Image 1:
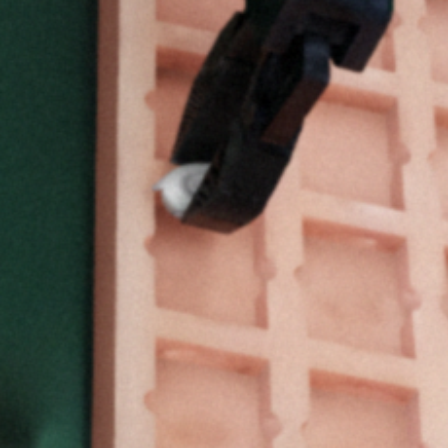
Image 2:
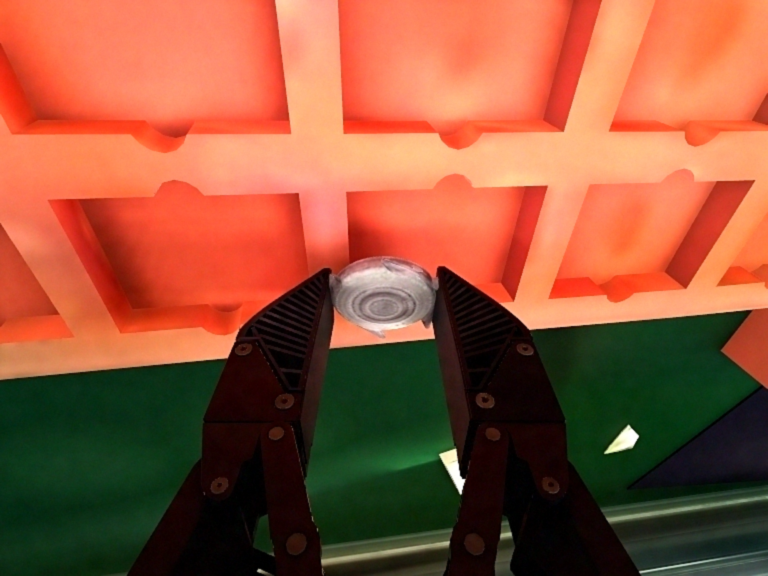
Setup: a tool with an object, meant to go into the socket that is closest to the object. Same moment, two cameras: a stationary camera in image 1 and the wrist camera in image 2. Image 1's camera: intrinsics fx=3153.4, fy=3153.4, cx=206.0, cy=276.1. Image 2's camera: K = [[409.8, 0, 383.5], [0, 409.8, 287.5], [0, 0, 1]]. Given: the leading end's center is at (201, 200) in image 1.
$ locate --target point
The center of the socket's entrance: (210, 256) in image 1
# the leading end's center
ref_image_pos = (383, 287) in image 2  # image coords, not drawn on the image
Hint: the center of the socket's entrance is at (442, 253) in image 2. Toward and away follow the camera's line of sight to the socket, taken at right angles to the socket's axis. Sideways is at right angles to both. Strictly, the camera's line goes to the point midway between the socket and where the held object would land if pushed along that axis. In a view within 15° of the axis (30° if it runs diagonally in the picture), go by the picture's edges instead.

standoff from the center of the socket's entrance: 10 mm
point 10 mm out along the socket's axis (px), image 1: (217, 244)
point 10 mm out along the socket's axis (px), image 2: (448, 266)
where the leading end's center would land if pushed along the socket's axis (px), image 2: (379, 273)
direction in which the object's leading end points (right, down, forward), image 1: [-0.10, 0.73, 0.67]
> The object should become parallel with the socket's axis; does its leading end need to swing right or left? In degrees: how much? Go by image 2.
left, 14°
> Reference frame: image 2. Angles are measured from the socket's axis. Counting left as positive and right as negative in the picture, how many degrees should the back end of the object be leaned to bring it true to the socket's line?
-14°
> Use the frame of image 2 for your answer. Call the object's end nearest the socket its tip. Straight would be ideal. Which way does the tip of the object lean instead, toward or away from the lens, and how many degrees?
Toward the lens, 11°
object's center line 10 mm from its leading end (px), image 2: (383, 307)
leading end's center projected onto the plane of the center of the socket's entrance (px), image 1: (194, 212)
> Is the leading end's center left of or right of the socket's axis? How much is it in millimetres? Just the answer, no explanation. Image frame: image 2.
left, 28 mm
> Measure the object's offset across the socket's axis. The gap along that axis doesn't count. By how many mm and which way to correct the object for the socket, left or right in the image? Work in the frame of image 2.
28 mm right
